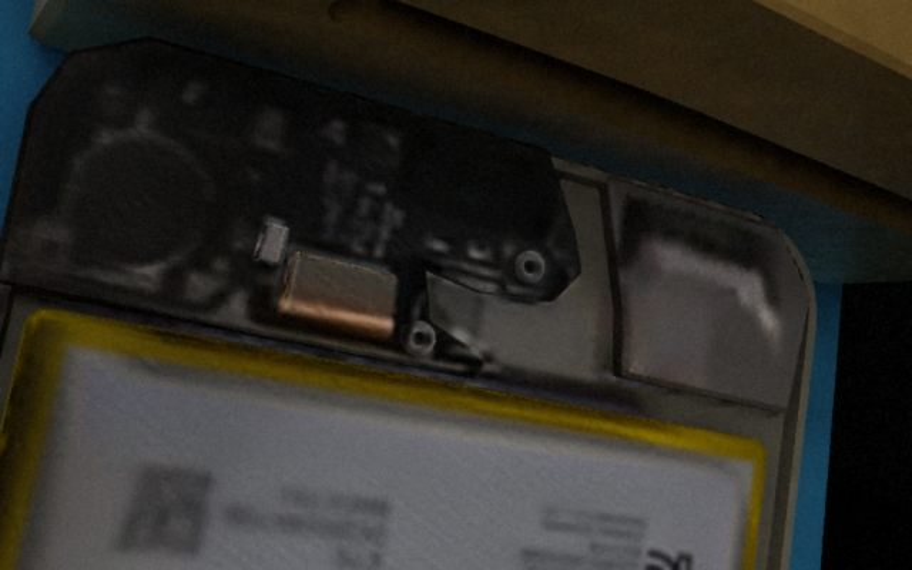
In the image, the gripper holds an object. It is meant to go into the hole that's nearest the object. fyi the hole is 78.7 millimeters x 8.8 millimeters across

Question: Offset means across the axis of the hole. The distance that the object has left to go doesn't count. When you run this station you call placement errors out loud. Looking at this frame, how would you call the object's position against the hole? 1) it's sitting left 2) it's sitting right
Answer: 1
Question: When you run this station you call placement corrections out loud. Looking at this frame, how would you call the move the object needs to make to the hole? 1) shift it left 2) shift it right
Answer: 2
